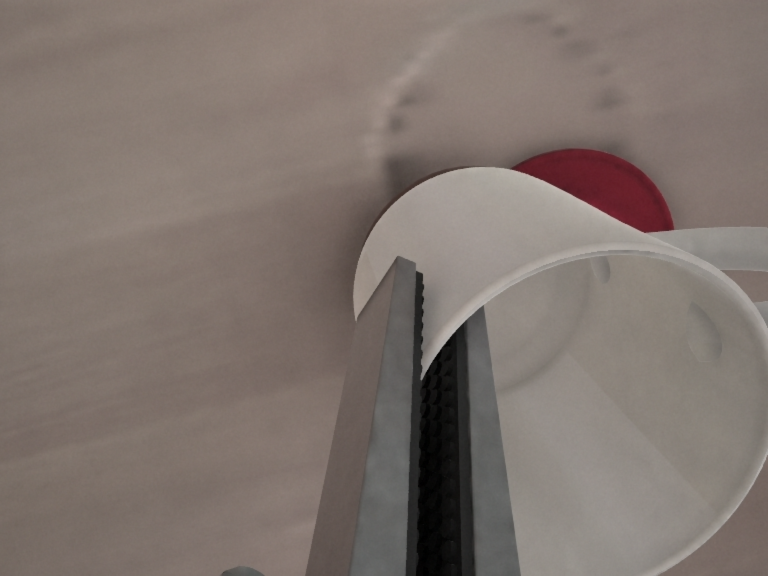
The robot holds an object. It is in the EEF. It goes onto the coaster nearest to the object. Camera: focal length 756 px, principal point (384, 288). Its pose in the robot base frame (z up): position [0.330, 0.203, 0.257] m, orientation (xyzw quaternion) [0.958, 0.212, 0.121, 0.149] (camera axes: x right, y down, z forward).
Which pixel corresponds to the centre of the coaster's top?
(566, 268)
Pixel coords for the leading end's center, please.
(464, 273)
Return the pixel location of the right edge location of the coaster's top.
(676, 261)
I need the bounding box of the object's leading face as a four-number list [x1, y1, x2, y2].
[356, 165, 568, 371]
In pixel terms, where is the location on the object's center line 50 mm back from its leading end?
(509, 328)
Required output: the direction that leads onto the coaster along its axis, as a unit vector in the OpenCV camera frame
[-0.17, -0.34, 0.93]
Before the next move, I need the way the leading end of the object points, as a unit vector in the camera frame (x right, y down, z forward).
[-0.16, -0.33, 0.93]
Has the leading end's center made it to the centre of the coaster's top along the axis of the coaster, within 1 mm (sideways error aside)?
no
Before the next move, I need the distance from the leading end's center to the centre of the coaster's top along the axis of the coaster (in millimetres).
12 mm
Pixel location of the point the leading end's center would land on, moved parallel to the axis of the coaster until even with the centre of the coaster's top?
(455, 262)
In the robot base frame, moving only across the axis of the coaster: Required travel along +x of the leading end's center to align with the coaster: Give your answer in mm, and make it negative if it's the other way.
40
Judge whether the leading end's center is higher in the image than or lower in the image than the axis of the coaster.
higher
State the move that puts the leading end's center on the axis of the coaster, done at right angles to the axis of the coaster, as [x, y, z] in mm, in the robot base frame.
[40.4, 15.3, 0.0]
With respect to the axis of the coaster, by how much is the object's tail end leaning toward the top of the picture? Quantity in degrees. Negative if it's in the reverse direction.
0.2
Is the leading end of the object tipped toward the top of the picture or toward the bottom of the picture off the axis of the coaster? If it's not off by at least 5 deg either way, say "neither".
neither
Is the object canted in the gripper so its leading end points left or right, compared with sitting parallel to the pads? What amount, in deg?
left, 1.4 deg
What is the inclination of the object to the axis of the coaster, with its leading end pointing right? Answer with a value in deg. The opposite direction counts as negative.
0.6
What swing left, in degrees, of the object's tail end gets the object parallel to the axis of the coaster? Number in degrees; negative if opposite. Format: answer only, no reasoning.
-0.6
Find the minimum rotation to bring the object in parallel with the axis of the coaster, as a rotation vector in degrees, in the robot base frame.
[0, 1, 0]
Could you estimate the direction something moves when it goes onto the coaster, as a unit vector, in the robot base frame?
[0.00, 0.00, -1.00]
